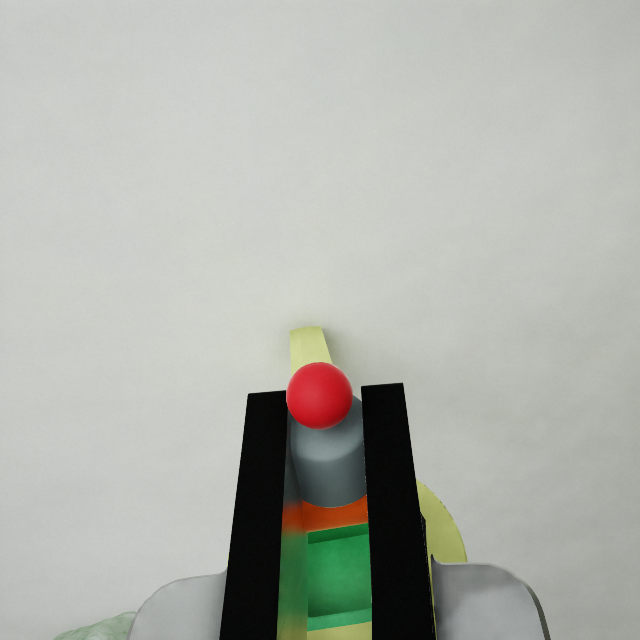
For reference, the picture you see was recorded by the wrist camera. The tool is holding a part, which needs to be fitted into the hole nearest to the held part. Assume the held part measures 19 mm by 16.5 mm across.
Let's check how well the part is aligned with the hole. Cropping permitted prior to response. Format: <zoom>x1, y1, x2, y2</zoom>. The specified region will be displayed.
<zoom>170, 270, 540, 640</zoom>
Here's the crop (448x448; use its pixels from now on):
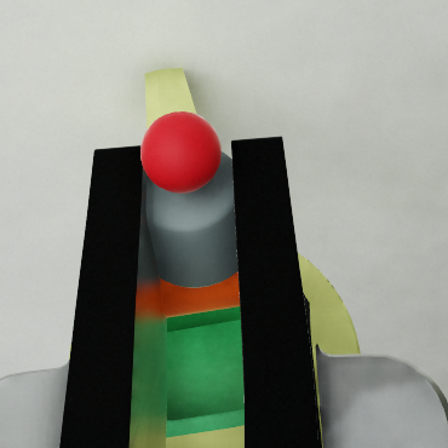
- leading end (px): (203, 267)
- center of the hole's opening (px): (212, 347)
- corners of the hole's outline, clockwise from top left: (136, 301), (267, 279), (298, 399), (148, 426)
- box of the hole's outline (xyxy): [136, 279, 298, 426]
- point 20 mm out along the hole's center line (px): (206, 284)
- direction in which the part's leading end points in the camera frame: [0.13, 0.75, 0.65]
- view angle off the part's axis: 32 degrees
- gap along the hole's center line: 23.9 mm
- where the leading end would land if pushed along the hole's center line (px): (211, 345)

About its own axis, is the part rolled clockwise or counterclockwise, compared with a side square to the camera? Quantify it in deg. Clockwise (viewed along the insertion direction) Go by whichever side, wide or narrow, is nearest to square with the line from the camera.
clockwise, 3 degrees

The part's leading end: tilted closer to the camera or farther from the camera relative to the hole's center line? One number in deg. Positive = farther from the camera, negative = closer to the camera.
0

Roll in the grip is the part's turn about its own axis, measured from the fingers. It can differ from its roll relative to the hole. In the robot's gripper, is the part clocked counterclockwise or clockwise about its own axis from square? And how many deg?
counterclockwise, 6 degrees

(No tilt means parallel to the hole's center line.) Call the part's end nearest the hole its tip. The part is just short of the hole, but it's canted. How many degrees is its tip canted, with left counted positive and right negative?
-3°

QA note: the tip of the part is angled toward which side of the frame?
Right

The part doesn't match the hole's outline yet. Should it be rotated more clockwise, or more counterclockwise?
It should be rotated more counterclockwise.
